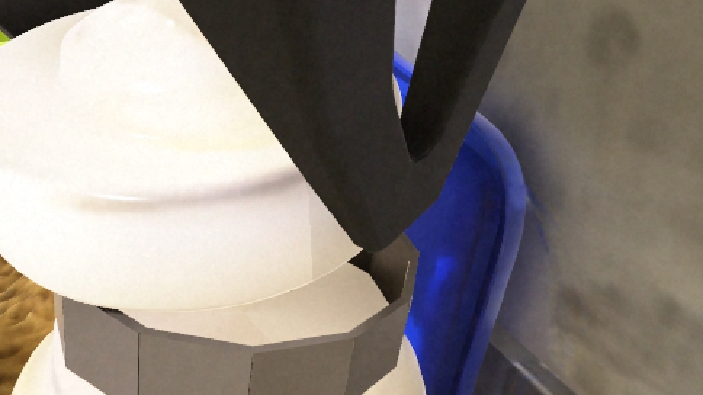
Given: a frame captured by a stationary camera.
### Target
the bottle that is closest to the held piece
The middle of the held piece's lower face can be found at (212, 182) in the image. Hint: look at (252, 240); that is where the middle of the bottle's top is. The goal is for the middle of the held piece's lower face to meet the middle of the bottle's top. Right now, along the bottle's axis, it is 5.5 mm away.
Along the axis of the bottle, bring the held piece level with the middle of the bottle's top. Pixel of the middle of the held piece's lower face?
(210, 214)

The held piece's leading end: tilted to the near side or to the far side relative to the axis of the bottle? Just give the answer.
Far side

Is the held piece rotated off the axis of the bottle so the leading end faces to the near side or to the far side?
Far side

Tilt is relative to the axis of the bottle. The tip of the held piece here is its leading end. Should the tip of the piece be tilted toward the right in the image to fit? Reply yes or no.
no

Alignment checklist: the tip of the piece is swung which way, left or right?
right

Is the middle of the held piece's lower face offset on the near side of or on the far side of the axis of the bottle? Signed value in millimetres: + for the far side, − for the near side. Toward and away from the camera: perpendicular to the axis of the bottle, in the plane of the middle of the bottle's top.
6.4

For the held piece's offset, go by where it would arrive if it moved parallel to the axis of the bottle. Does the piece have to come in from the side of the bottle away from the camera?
Yes

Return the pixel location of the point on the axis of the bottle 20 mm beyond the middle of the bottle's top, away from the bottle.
(265, 117)

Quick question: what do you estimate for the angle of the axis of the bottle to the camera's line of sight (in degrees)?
57.4
